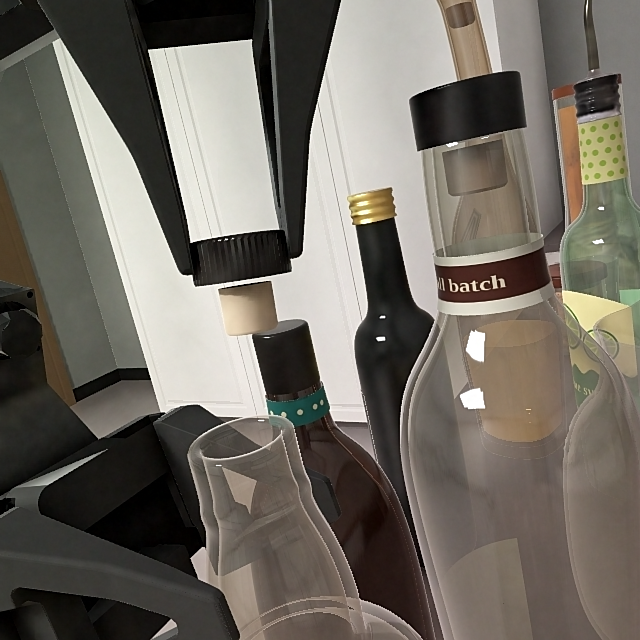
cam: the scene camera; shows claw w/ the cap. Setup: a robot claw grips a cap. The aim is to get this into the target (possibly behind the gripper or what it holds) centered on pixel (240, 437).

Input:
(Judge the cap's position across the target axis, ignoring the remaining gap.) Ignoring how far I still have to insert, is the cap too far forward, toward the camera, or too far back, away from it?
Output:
It's too far back.
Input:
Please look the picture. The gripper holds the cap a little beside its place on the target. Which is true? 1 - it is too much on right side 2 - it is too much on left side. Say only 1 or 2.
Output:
1
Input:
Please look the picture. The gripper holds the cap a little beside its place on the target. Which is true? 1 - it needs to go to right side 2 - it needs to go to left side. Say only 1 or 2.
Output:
2
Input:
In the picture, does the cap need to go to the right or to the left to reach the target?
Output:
It needs to go to the left.
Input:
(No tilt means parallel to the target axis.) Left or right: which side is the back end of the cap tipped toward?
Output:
Right
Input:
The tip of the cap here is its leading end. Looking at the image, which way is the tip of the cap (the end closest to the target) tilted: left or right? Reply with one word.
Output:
left
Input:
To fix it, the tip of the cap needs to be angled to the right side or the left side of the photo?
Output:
It needs to be angled to the right side.
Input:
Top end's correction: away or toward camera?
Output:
toward
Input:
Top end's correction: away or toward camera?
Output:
toward
